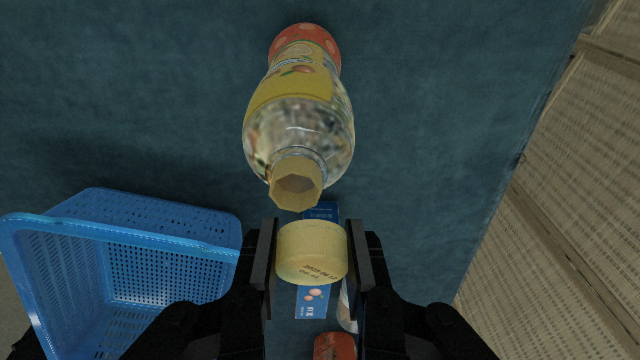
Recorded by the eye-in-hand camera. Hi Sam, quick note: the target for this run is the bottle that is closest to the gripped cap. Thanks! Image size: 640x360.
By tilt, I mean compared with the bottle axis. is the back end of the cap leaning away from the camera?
yes

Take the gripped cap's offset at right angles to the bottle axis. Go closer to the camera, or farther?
Closer.

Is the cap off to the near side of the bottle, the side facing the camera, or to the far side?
far

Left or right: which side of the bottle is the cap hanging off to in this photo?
right
